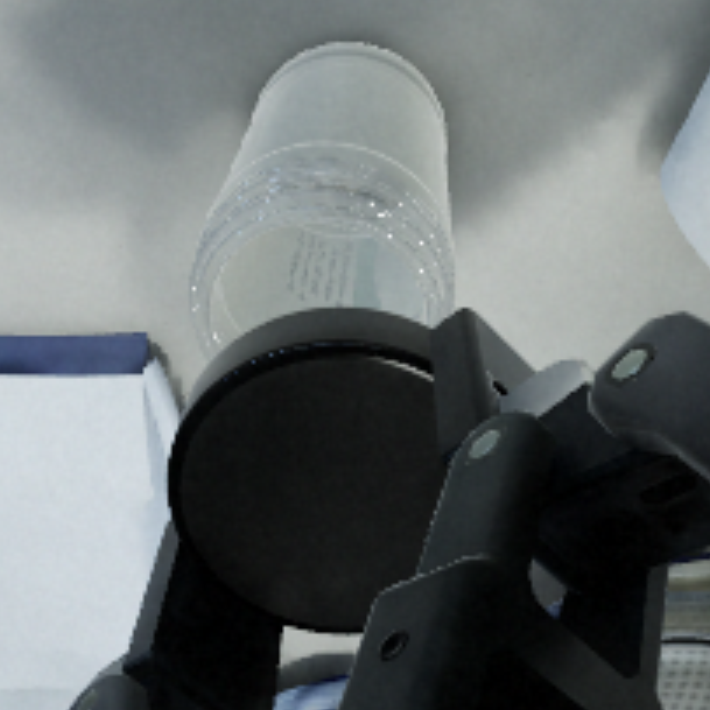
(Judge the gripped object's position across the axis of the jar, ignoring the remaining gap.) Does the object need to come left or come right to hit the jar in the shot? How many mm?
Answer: Left, 7.0 mm
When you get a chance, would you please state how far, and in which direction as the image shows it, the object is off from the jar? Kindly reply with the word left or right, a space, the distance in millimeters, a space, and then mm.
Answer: right 7.0 mm
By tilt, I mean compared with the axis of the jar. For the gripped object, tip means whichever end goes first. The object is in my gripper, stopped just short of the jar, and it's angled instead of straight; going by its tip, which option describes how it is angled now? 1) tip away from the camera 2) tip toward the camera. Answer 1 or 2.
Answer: 1
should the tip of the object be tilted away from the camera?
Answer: no
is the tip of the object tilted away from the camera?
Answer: yes
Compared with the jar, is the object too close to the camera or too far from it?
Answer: Too far
